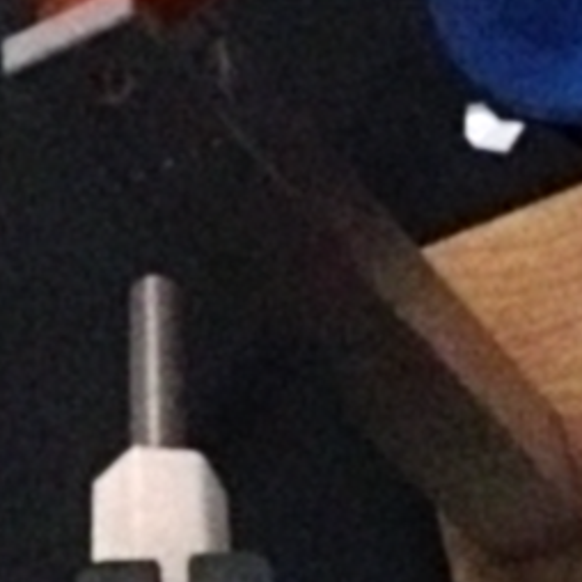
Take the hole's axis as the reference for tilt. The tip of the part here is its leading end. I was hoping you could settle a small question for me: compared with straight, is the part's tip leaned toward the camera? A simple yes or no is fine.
No

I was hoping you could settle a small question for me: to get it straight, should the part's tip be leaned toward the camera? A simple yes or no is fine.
Yes

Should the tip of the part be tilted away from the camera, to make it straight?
No

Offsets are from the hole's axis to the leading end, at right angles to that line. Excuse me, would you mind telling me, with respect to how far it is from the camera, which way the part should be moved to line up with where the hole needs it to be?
Nearer the camera

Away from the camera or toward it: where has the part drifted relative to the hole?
Away from it

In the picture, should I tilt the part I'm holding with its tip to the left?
Yes

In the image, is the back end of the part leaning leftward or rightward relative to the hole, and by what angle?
Leftward, 4°

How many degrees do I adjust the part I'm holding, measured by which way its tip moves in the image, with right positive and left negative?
-4°

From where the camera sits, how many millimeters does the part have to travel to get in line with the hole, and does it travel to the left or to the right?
3.8 mm, to the left
